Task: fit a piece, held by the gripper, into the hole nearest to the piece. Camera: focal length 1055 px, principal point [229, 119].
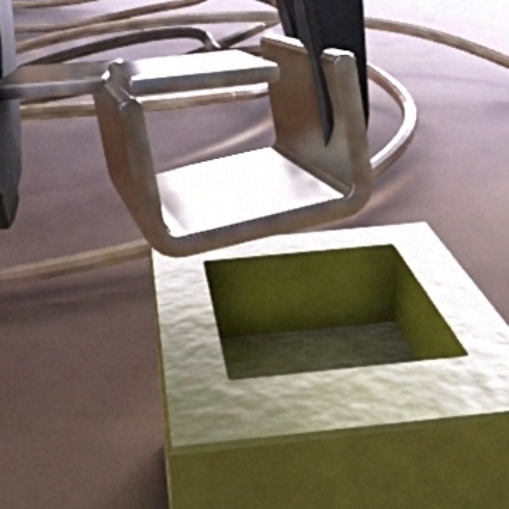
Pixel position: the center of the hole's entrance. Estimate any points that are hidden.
[321, 303]

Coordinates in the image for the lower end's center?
[233, 205]

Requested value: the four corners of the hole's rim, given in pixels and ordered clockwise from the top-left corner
[202, 260], [393, 243], [470, 356], [228, 380]

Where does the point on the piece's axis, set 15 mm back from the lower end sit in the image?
[211, 86]

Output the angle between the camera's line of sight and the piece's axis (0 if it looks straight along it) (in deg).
75

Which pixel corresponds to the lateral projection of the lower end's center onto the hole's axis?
[318, 204]

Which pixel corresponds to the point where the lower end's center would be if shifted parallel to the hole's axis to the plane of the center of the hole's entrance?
[238, 303]

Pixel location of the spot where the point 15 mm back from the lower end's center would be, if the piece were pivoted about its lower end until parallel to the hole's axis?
[227, 87]

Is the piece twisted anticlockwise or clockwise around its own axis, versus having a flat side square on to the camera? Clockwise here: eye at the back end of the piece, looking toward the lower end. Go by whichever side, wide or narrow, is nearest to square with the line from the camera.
anticlockwise

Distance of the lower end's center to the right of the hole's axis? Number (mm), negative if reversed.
-10.3

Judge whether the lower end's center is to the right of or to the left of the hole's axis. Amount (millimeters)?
10.3 mm left

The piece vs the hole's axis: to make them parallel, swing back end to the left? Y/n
no

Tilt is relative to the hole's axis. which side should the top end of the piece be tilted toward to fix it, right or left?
right

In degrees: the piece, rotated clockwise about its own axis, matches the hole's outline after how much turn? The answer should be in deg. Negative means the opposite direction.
8

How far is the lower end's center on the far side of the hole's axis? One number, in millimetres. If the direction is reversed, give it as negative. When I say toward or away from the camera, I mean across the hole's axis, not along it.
0.6

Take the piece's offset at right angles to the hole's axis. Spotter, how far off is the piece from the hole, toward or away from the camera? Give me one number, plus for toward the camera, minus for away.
-0.6 mm

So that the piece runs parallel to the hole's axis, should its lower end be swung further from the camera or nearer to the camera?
further

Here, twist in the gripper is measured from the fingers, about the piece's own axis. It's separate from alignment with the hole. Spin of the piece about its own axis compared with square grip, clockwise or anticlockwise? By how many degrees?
9° anticlockwise
